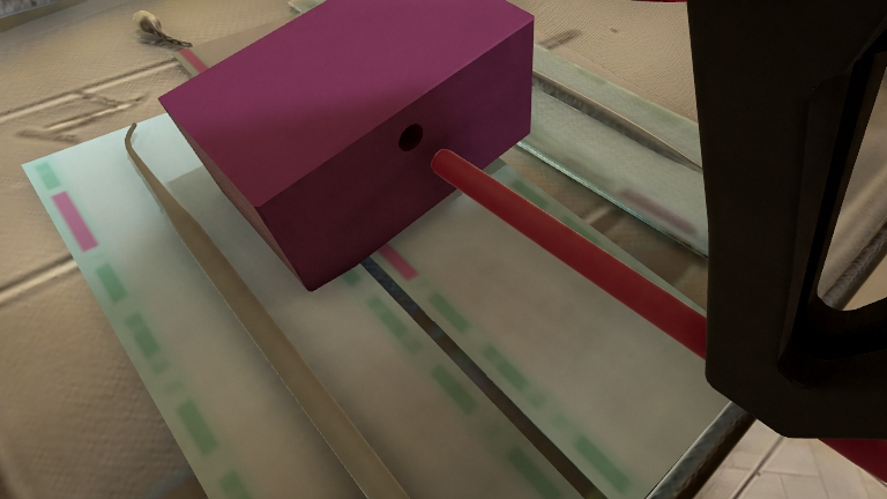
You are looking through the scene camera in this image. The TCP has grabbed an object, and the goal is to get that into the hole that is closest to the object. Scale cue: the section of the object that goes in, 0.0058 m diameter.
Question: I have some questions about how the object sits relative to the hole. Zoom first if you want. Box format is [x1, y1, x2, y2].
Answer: [360, 80, 540, 260]
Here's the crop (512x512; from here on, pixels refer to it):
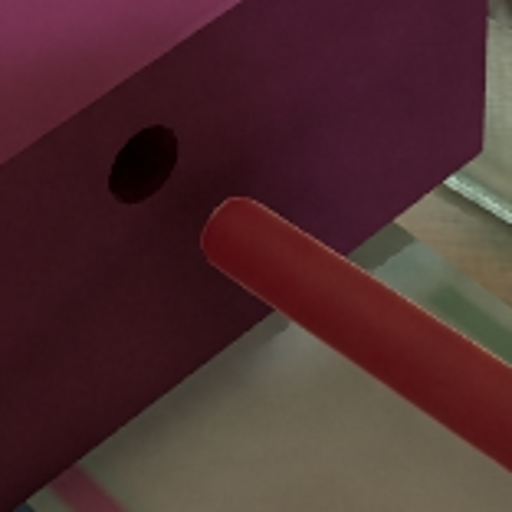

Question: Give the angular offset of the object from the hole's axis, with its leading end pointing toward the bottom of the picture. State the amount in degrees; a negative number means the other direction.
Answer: 4

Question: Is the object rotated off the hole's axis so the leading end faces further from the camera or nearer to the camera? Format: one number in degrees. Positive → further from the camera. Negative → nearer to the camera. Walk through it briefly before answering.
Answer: If it were straight, the object would be seen about 56° from end-on
It's seen about 63° from end-on
Its back end leans 63 - 56 = 7° further from the camera, so its leading end points nearer to the camera
Answer: -7

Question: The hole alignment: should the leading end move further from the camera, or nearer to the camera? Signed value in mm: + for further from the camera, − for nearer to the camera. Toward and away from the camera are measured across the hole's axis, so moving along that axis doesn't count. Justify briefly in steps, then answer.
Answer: Leading end at [222, 225], hole at [144, 165]
Gap along the axis ≈ 6.4 mm
Pushed straight in, it lands at [166, 180]
Its miss has a component of 26.5 px further from the camera
Scale that way ≈ 8.42 px/mm
Offset = 26.5 / 8.42 = 3.1 mm
Answer: -3.1

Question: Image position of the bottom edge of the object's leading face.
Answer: [200, 257]

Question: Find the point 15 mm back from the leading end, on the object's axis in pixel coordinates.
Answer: [385, 334]

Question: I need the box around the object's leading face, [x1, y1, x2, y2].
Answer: [196, 191, 247, 258]

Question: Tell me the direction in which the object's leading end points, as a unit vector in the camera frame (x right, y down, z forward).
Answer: [-0.75, -0.56, 0.37]

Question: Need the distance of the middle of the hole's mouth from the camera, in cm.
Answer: 11.7 cm

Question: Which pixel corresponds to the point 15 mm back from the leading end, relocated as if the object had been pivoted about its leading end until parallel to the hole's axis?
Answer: [367, 340]

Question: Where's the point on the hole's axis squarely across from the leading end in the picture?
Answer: [201, 210]
